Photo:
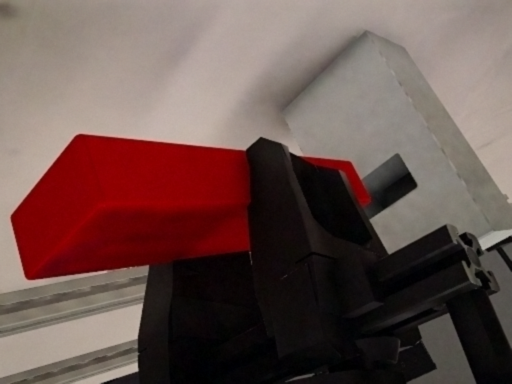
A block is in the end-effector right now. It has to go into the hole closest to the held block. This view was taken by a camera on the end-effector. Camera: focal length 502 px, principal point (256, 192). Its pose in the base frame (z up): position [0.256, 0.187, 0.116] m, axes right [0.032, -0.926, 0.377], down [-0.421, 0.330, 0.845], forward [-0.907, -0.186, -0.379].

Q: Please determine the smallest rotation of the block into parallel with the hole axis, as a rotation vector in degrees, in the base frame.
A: [-2, 1, 3]

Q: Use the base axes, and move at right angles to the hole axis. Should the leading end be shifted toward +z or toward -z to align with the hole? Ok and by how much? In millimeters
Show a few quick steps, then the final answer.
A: Move toward the bottom of the picture ≈ -5.0 mm, along [-0.41, 0.34, 0.84]
Move away from the viewer ≈ 9.2 mm, along [-0.65, 0.54, -0.54]
z: -5.0 × 0.84 + 9.2 × -0.54 = -9.2 mm
So: -z, 9.2 mm

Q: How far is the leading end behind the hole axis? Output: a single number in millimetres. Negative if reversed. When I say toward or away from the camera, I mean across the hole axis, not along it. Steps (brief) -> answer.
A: Leading end at (327, 204), hole at (377, 190)
Gap along the axis ≈ 46.0 mm
Pushed straight in, it lands at (398, 204)
Its miss has a component of 21.3 px toward the viewer
Scale that way ≈ 2.32 px/mm
Offset = 21.3 / 2.32 = 9.2 mm
So: -9.2

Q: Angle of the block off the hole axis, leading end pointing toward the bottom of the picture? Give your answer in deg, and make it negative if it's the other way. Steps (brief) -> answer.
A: Leading end at (327, 204)
50 mm back along its center line: (216, 205)
If it were straight, that would be at (206, 205)
The difference has a component of 0.0 px toward the top of the picture
At about 4.13 px/mm, that's 0.0 / 4.13 = 0.0 mm
Its back end leans asin(0.0 / 50) = 0° that way
So: 0

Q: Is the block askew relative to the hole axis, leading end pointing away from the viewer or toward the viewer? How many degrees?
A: away, 4°

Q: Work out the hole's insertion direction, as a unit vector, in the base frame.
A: [-0.64, -0.77, 0.00]

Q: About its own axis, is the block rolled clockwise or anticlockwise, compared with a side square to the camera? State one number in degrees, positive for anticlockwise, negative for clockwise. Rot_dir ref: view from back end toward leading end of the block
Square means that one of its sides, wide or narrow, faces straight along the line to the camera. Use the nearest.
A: 29
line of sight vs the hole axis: 30°
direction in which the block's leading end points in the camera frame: [0.64, 0.01, 0.77]
